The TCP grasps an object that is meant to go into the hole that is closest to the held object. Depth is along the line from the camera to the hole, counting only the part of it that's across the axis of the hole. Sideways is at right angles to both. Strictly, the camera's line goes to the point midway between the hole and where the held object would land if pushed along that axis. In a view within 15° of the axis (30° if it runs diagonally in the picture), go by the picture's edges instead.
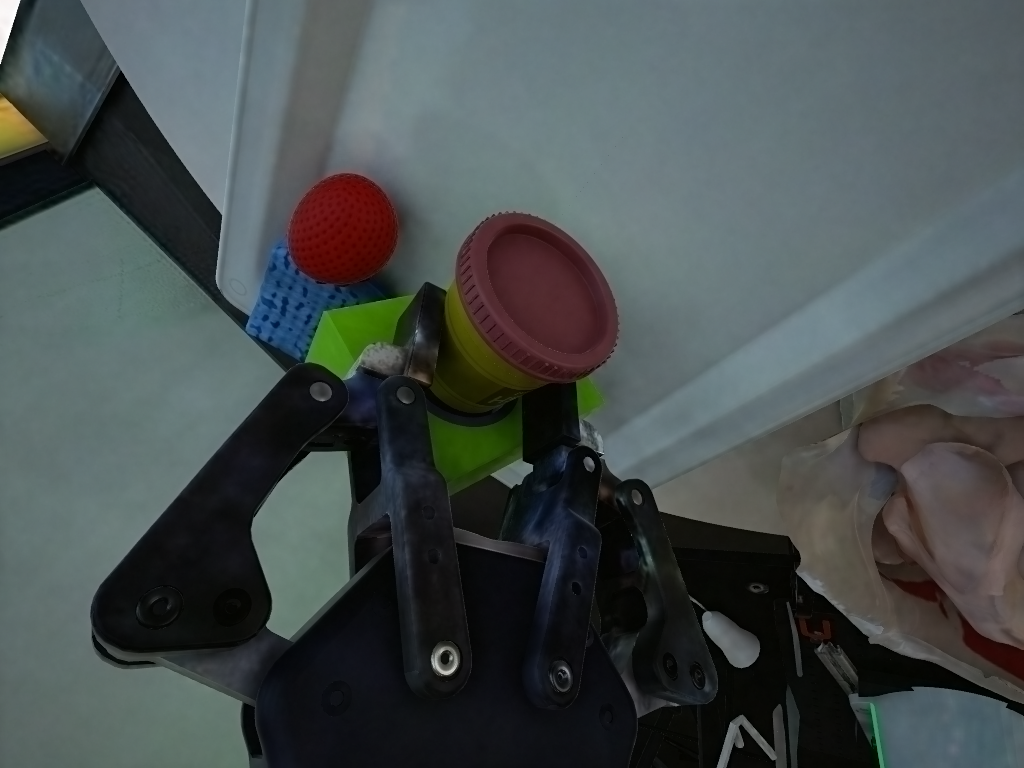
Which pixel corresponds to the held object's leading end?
(465, 365)
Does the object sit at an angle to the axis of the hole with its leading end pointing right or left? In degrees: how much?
5 degrees left
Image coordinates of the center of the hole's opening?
(460, 363)
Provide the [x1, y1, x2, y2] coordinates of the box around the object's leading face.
[416, 319, 509, 413]
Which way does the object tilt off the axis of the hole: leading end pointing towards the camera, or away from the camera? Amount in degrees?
3 degrees away
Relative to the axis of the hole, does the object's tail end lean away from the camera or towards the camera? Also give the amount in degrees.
3 degrees towards
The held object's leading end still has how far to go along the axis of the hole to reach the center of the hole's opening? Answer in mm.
2.9 mm
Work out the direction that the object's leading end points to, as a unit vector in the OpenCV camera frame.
[-0.54, 0.40, 0.74]
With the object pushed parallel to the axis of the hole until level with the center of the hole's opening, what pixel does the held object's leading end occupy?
(461, 369)
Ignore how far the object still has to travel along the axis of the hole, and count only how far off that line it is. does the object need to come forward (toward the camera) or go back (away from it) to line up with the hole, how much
back, 1.7 mm
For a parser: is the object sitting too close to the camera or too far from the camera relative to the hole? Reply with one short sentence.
It is too close to the camera.
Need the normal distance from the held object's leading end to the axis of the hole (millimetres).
2.3
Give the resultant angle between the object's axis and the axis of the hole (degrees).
6
